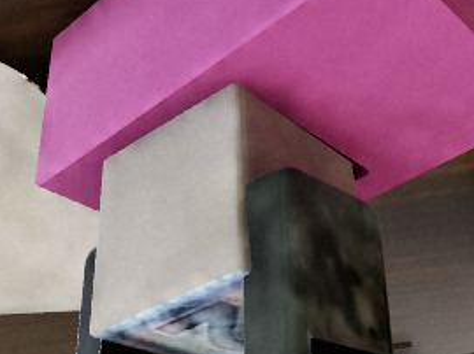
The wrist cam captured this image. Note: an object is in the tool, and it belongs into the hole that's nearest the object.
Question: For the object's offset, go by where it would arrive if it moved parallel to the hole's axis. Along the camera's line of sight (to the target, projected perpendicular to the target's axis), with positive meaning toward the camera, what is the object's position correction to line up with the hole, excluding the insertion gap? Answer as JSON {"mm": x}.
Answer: {"mm": -5.3}
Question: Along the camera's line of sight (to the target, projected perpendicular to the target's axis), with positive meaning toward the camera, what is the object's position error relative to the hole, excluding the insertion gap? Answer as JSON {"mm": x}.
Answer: {"mm": 5.3}
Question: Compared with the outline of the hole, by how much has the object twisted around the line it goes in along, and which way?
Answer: Clockwise, 2°.
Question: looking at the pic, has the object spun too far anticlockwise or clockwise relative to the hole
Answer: clockwise
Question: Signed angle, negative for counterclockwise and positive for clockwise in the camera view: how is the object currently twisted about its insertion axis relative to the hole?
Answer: 2°
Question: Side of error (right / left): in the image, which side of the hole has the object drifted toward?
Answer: Left
